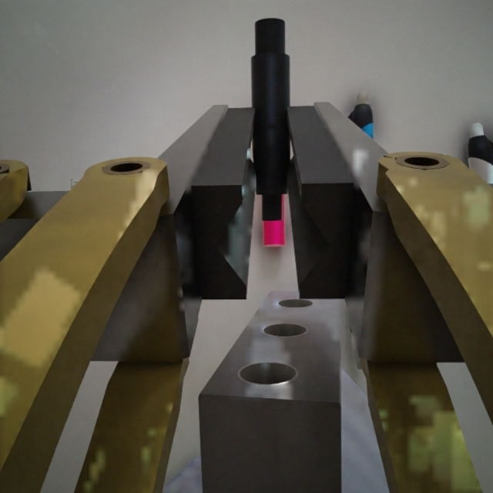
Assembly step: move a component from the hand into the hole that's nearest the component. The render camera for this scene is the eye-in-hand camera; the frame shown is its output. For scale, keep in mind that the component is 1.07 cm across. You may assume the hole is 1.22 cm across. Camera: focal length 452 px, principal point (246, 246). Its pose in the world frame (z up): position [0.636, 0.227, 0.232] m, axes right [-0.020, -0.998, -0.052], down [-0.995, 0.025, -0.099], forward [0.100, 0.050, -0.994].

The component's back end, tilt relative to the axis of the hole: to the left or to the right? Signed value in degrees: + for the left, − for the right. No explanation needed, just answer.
-1

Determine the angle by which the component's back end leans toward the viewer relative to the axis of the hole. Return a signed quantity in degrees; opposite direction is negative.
+2

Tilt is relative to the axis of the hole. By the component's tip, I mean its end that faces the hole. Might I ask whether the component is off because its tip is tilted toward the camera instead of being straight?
No

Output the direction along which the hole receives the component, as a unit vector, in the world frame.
[-0.98, 0.00, -0.21]

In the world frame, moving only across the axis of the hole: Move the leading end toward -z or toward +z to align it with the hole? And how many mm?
+z, 6 mm

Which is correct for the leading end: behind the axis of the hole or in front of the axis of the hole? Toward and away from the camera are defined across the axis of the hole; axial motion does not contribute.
Behind

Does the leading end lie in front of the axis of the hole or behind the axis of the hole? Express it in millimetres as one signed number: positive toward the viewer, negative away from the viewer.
-6

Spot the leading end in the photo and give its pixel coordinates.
(272, 220)

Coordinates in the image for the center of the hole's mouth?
(284, 329)

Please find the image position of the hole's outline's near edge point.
(285, 336)

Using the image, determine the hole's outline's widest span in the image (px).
43 px

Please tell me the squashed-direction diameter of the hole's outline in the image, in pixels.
13 px

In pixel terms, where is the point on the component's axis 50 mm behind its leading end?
(270, 38)

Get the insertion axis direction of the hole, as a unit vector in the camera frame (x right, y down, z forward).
[0.03, 0.99, 0.12]

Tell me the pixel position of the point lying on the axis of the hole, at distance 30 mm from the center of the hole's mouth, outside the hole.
(282, 225)

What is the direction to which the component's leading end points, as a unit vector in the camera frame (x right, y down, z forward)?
[0.02, 0.99, 0.15]

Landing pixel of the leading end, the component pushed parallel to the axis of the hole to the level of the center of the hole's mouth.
(274, 324)

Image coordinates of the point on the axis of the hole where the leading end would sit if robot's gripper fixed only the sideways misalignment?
(282, 221)
